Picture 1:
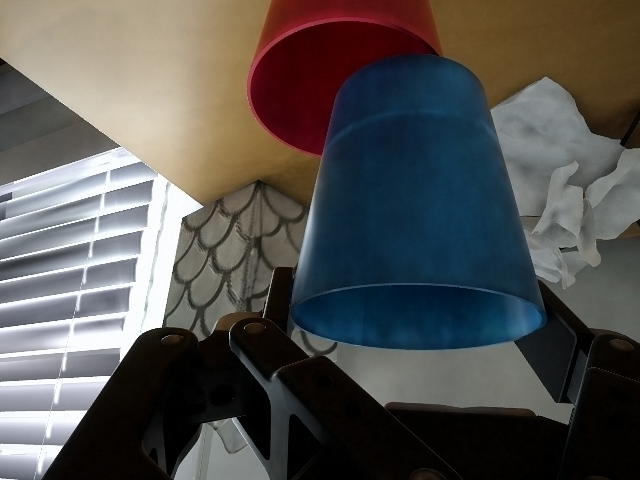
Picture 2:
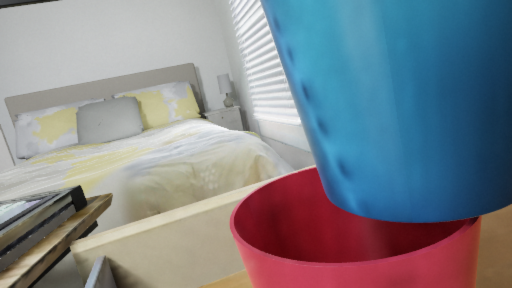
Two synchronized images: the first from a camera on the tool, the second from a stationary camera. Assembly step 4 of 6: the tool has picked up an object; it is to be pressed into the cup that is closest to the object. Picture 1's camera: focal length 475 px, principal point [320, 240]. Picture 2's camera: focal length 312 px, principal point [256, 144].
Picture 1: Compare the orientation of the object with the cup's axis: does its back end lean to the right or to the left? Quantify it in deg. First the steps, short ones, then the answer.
Leading end at [407, 109]
50 mm back along its center line: [409, 227]
If it were straight, that would be at [412, 226]
The difference has a component of 3.1 px to the left
At about 3.01 px/mm, that's 3.1 / 3.01 = 1.0 mm
Its back end leans asin(1.0 / 50) = 1° that way, so its leading end points to the right
Final answer: Left, 1°
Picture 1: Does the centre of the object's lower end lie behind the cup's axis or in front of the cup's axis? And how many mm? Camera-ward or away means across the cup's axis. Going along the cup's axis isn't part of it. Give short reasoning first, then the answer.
Picture 1: leading end at [407, 109], cup at [347, 101]
Picture 2: leading end at [414, 179], cup at [341, 196]
Let g be the gap along the axis, d the offset away from picture 1's camera, and s the offset to the right in picture 1
s ≈ 22.9 mm
In picture 1 it looks 2.6 mm out along the axis: 0.75 g + 0.66 d - 0.05 s = 2.6
In picture 2 it looks 2.6 mm out along the axis: 0.92 g - 0.38 d + 0.08 s = 2.6
Solving: g = 2.2 mm, d = 3.2 mm
Final answer: Behind, 3.2 mm
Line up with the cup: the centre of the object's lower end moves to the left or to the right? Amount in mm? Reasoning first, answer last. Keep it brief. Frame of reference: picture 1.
Leading end at [407, 109], cup at [347, 101]
Gap along the axis ≈ 2.2 mm
Pushed straight in, it lands at [407, 105]
Its miss has a component of 60.2 px to the right
Scale that way ≈ 2.63 px/mm
Offset = 60.2 / 2.63 = 22.9 mm
Final answer: Left, 22.9 mm
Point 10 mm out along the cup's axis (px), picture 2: [336, 168]
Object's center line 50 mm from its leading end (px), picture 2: [392, 18]
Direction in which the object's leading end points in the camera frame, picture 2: [0.23, 0.95, 0.20]
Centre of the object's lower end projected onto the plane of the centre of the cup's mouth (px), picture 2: [414, 186]
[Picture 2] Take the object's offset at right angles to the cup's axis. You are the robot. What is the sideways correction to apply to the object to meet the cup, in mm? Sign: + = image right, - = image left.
-22.8 mm
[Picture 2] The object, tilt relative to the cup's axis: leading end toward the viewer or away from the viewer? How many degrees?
Away, 1°
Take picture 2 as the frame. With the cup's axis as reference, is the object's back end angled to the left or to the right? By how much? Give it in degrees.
Left, 1°
